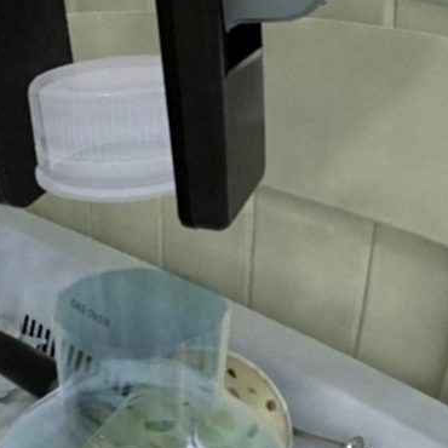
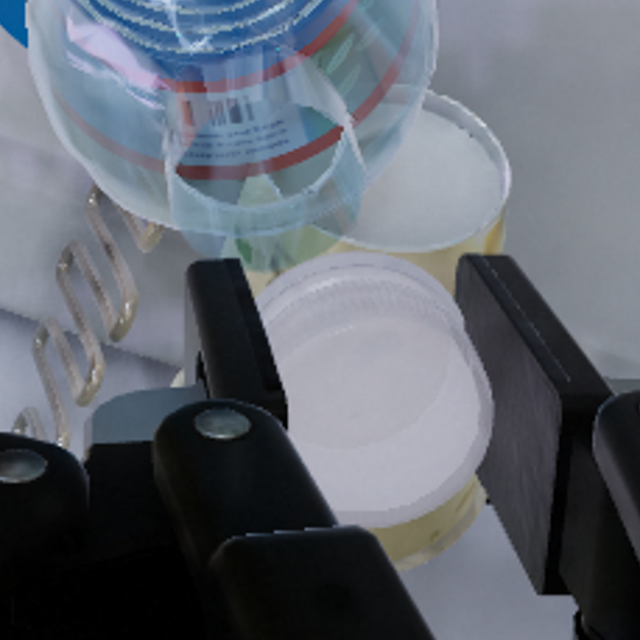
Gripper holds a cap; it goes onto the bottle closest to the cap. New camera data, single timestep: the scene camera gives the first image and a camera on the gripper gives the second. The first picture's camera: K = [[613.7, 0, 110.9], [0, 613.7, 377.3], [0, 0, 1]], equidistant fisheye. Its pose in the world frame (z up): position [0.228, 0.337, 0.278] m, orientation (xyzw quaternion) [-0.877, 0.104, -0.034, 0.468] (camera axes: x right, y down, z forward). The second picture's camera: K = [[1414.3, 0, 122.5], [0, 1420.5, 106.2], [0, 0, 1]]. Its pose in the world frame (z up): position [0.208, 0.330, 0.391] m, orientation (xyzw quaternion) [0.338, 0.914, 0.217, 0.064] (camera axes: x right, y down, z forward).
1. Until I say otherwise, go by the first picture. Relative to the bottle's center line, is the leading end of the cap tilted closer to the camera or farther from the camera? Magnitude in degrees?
6° farther
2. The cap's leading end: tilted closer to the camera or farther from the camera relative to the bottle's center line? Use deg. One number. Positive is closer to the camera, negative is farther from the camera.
-6
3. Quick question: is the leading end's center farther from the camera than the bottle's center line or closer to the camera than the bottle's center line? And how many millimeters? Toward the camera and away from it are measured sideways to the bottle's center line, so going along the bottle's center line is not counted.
16.9 mm farther
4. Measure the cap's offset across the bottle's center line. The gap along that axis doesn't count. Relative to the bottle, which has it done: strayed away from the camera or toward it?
away
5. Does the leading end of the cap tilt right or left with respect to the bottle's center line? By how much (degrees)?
3° right
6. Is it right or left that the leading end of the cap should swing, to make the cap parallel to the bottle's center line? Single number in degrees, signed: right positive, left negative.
-3
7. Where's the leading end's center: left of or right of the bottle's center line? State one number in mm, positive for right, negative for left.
-1.1
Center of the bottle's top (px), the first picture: (140, 302)
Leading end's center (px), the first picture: (129, 164)
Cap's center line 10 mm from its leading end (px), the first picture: (123, 102)
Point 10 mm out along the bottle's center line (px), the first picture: (138, 234)
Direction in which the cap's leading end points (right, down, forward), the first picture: [0.10, 0.76, 0.64]
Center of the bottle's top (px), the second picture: (267, 189)
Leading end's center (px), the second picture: (349, 360)
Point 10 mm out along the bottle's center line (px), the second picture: (277, 232)
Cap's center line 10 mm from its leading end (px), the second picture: (365, 405)
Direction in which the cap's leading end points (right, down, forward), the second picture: [-0.03, -0.33, 0.94]
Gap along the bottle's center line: 15.1 mm
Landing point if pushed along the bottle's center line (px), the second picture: (328, 289)
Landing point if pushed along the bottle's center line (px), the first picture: (131, 255)
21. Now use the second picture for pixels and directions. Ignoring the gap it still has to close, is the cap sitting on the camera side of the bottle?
No
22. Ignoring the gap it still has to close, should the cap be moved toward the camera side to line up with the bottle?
Yes
